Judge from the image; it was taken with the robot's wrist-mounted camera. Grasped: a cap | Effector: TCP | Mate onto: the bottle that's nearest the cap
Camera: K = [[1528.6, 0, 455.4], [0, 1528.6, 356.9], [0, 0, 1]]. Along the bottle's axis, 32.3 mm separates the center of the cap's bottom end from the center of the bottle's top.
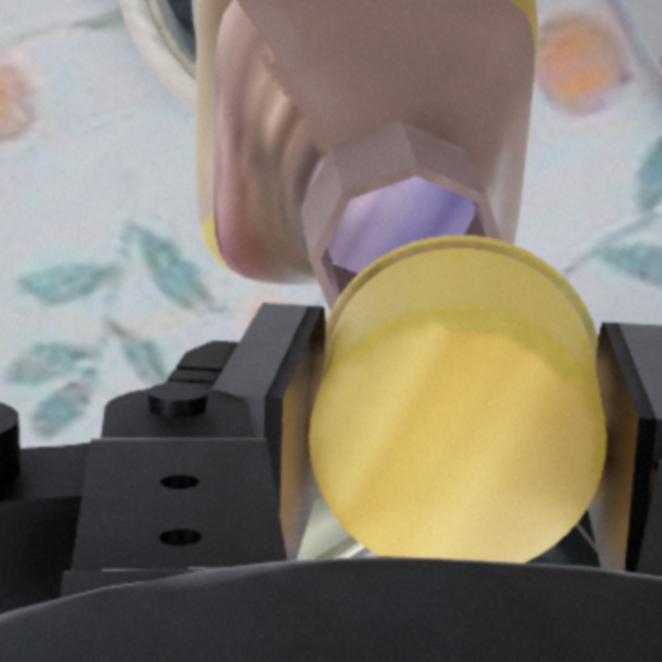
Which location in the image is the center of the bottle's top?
(410, 261)
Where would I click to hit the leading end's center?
(459, 369)
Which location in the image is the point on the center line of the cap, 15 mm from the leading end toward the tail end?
(457, 423)
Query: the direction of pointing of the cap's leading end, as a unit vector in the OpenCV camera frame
[0.02, -0.38, 0.93]
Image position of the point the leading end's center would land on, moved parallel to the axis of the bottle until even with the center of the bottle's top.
(423, 260)
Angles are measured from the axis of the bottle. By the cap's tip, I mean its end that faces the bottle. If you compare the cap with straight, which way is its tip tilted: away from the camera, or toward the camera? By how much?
Away from the camera, 7 degrees
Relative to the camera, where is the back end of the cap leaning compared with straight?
Toward the camera
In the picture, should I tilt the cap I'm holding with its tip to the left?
Yes
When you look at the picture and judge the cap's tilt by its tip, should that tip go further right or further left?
The tip should go further left.
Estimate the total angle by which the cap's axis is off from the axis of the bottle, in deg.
11
